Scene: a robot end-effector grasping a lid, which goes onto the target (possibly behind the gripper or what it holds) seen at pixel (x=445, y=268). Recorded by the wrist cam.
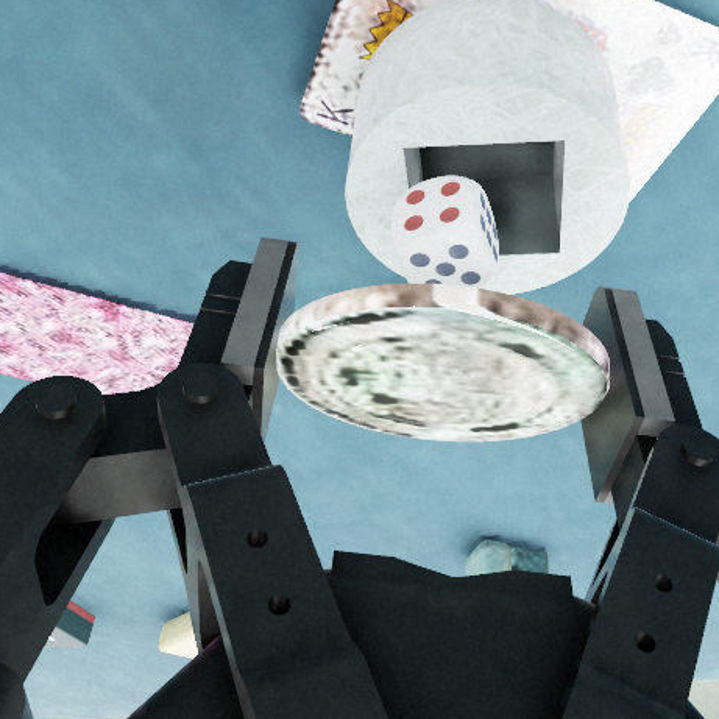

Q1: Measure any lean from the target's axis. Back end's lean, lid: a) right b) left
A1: b
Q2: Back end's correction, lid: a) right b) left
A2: a
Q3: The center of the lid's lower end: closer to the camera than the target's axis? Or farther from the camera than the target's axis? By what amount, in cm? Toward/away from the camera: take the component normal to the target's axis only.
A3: Farther, 0.48 cm
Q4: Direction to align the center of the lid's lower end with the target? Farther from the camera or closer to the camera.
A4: Closer
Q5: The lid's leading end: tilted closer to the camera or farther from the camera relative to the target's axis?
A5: Closer
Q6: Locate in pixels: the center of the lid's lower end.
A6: (441, 367)
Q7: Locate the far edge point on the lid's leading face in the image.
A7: (440, 425)
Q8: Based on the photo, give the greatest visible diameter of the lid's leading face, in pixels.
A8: 334 px
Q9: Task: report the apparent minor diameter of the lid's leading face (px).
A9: 140 px
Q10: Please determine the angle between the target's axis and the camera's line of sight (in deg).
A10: 47 degrees
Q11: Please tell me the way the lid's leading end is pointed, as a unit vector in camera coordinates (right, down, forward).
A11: [0.08, -0.89, 0.44]
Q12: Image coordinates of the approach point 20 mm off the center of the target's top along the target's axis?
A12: (442, 352)
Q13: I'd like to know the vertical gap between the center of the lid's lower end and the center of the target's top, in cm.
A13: 1.97 cm
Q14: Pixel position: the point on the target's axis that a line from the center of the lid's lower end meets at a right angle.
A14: (442, 351)
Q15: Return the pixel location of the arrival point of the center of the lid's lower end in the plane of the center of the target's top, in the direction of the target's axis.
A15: (444, 285)
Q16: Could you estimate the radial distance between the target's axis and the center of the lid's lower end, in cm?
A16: 0.48 cm
